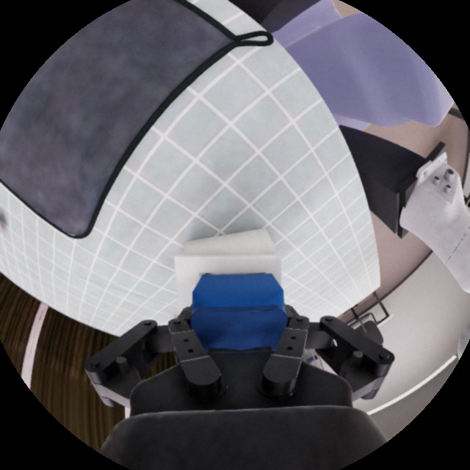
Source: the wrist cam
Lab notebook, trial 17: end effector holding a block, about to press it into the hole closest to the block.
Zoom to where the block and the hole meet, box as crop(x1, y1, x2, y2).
crop(170, 240, 300, 370)
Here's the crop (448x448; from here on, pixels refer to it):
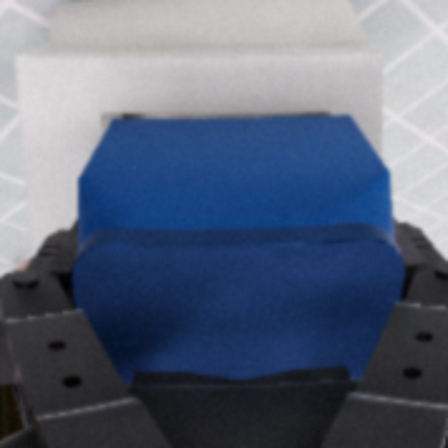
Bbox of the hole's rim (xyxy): [100, 111, 332, 318]
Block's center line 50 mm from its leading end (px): (237, 341)
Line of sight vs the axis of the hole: 23.0°
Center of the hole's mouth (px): (216, 223)
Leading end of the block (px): (233, 226)
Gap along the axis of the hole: 9.6 mm
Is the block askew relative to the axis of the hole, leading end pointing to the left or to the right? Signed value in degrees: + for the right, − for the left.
-6.3
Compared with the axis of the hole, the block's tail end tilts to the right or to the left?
Right
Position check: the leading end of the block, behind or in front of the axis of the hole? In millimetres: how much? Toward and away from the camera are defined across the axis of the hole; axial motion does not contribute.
In front, 4.1 mm
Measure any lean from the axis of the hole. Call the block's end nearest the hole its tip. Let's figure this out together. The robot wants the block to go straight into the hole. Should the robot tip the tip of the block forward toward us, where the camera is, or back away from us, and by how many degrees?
Back away from us, 3.8 degrees.
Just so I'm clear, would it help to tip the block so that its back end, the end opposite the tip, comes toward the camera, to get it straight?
Yes
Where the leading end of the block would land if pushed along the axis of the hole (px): (235, 214)
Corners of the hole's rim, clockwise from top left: (100, 112), (332, 111), (327, 318), (115, 313)
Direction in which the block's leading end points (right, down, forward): [0.00, -0.08, 1.00]
